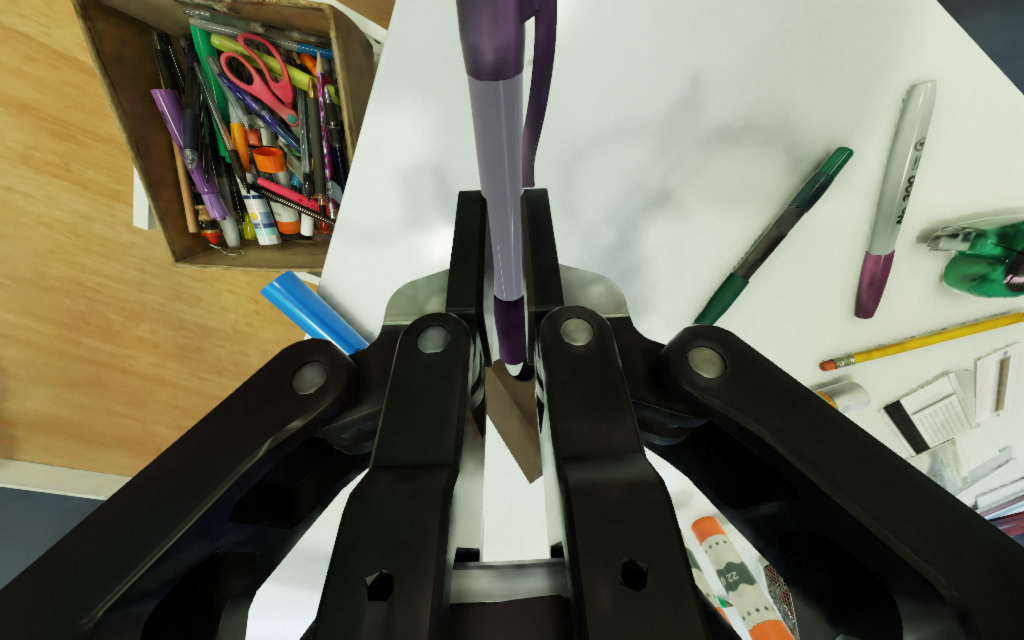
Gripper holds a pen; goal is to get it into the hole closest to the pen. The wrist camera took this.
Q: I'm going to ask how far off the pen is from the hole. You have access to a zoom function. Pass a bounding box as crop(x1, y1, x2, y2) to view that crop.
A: crop(460, 320, 560, 420)
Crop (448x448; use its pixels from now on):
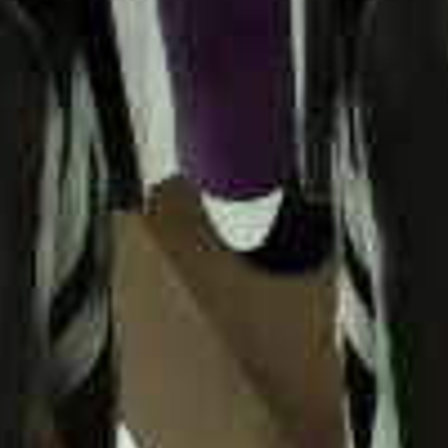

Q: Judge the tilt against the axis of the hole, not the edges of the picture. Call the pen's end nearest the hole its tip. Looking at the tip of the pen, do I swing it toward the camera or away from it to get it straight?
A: Toward

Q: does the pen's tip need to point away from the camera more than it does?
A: no

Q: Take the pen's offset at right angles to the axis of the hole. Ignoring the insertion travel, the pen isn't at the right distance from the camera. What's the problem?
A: It's too close to the camera.

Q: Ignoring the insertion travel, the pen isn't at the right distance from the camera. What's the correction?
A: Move it farther from the camera.

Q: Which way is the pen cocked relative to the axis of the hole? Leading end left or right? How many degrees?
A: Right, 9°

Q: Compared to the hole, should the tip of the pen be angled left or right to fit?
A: Left.
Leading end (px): (244, 232)
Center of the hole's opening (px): (282, 219)
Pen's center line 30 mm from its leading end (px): (233, 54)
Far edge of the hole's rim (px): (295, 171)
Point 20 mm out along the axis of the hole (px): (314, 107)
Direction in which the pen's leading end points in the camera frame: [0.04, 0.62, 0.79]
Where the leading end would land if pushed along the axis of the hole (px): (241, 246)
